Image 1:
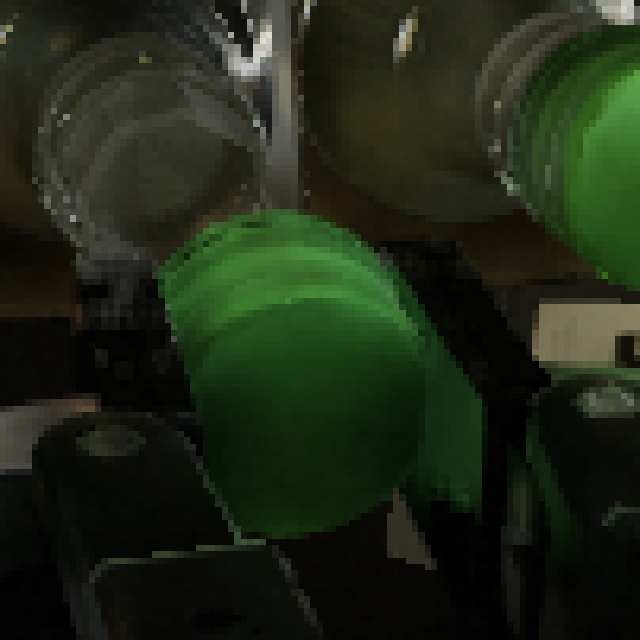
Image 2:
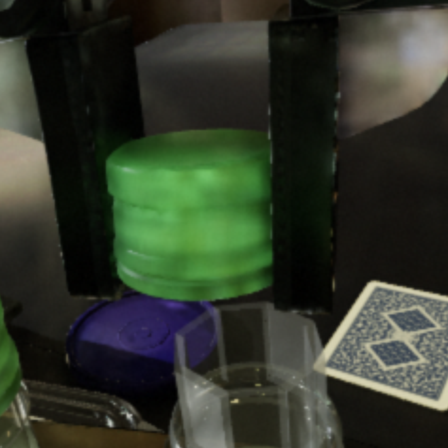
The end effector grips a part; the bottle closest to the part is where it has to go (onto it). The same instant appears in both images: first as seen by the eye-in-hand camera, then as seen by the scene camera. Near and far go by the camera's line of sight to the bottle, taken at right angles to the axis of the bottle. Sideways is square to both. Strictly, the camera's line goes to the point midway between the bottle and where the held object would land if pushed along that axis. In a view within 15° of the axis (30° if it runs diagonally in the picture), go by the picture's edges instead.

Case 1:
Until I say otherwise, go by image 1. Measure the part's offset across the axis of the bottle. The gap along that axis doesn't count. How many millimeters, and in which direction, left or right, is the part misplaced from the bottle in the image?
1.5 mm, right
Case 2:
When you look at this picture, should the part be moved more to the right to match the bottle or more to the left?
left
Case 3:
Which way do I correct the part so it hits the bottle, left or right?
left
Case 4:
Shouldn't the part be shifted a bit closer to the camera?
Yes
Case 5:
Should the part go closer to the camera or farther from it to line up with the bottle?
Closer
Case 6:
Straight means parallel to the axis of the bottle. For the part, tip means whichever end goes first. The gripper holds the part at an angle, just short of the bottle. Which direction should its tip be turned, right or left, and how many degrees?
Left, 5 degrees
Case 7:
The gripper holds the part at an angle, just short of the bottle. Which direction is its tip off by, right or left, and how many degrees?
Right, 5 degrees
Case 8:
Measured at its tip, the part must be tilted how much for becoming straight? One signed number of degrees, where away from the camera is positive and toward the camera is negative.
+8°
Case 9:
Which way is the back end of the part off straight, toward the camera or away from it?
Away from the camera, by 8°.
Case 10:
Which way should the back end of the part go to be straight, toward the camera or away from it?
Toward the camera, by 8°.
